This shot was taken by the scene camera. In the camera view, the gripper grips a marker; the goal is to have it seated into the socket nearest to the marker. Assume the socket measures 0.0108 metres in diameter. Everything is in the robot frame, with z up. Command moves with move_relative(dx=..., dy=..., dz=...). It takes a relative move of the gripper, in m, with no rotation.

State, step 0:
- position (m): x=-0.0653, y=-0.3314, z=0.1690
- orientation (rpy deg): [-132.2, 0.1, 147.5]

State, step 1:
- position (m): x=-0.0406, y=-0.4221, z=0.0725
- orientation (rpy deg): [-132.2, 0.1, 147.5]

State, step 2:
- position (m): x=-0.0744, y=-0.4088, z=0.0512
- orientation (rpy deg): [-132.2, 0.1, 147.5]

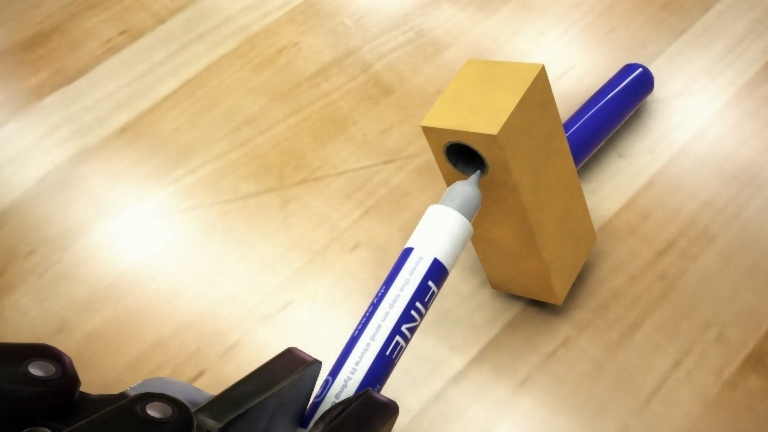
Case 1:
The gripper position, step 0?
x=-0.0653, y=-0.3314, z=0.1690
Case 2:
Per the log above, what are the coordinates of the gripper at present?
x=-0.0744, y=-0.4088, z=0.0512
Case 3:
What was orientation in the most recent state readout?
[-132.2, 0.1, 147.5]
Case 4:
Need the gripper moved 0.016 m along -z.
move_relative(dx=0.0000, dy=0.0000, dz=-0.0160)
